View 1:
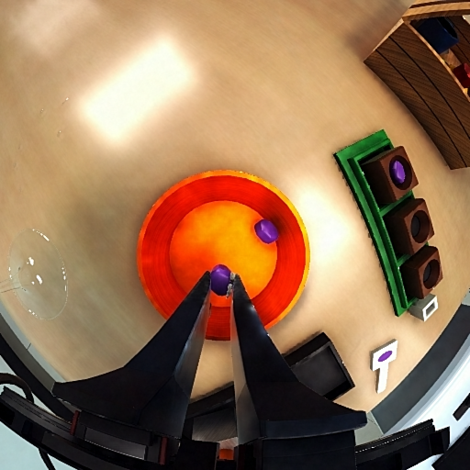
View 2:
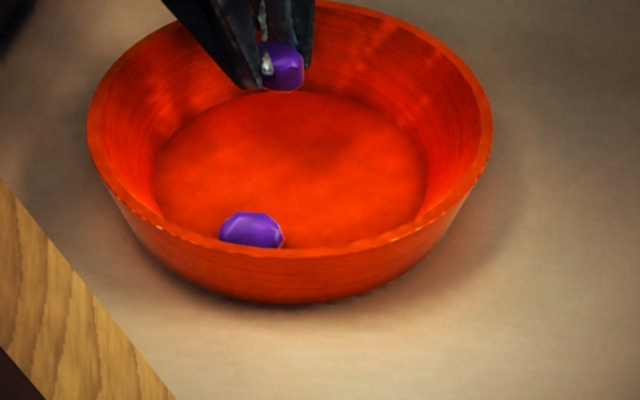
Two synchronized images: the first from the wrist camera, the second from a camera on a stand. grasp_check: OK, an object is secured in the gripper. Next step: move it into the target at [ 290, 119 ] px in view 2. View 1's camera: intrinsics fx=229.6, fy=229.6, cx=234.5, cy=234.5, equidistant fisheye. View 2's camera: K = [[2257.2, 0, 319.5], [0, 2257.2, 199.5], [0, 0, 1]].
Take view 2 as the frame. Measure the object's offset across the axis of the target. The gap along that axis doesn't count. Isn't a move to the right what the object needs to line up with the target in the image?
Yes

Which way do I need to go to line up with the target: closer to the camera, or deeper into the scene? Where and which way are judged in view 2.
Closer to the camera.

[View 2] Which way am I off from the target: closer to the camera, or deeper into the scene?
Deeper into the scene.

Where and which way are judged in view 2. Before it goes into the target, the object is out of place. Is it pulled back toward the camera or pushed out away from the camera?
Pushed out

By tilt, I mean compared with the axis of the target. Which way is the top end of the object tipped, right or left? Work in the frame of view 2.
It's tipped left.

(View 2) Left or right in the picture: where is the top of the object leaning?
Left

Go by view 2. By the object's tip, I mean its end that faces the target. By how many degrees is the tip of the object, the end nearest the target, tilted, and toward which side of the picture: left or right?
2° to the right

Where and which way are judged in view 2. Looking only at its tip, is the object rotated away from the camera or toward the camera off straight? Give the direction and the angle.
Toward the camera, 9°

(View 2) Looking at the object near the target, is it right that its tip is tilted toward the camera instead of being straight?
Yes

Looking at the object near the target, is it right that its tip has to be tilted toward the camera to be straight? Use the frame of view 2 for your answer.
No
